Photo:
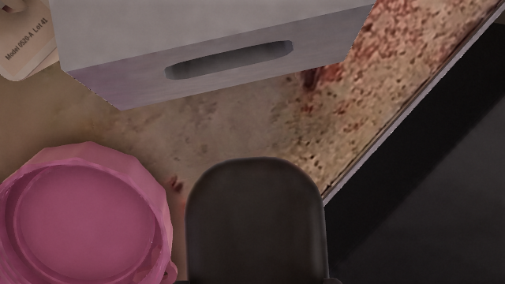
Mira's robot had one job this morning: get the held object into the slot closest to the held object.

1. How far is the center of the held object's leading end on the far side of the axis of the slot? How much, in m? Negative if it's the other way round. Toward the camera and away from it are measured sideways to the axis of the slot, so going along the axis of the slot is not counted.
-0.0096
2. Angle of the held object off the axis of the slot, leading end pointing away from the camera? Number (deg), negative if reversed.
-0.7
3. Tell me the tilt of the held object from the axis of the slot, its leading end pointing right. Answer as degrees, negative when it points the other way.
+9.2
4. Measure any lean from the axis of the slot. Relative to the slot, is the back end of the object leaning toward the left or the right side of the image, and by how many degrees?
Toward the left side, 9.2 degrees
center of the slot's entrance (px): (229, 60)
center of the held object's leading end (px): (250, 158)
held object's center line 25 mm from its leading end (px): (257, 279)
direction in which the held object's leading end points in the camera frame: [-0.06, -0.99, 0.12]
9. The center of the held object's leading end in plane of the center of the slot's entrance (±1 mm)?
no
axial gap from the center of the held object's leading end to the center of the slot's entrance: 0.0244 m
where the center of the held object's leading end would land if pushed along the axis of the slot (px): (226, 48)
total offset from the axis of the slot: 0.0096 m
